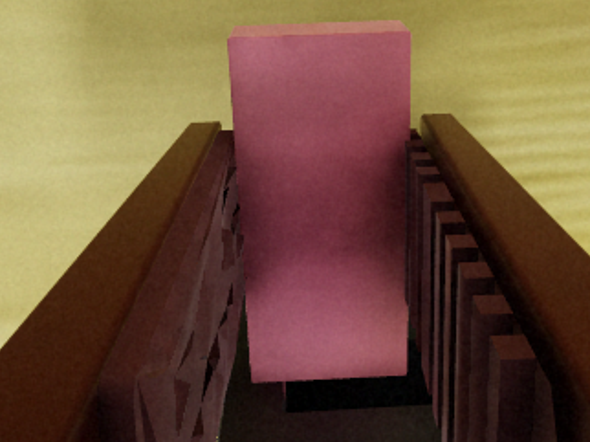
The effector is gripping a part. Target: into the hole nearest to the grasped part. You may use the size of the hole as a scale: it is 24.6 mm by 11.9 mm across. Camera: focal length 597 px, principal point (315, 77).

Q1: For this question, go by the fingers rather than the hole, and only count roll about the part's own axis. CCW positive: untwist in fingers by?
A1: -2°

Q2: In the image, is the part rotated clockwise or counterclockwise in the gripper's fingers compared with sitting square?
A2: counterclockwise

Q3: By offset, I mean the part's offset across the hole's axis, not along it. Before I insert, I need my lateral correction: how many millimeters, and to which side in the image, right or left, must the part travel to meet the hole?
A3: 6.4 mm, right

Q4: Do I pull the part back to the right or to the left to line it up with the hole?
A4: right

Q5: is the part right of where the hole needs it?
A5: no

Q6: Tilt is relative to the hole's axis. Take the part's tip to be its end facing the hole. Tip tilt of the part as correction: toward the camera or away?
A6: As correction, the tip should be tilted 2° toward the camera.

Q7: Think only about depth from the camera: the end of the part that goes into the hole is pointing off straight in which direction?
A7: Away from the camera

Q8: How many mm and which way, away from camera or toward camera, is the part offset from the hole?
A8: 1.5 mm away from the camera.

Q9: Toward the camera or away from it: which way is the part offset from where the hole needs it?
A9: Away

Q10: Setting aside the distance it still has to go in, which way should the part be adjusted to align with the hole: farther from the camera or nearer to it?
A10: Nearer
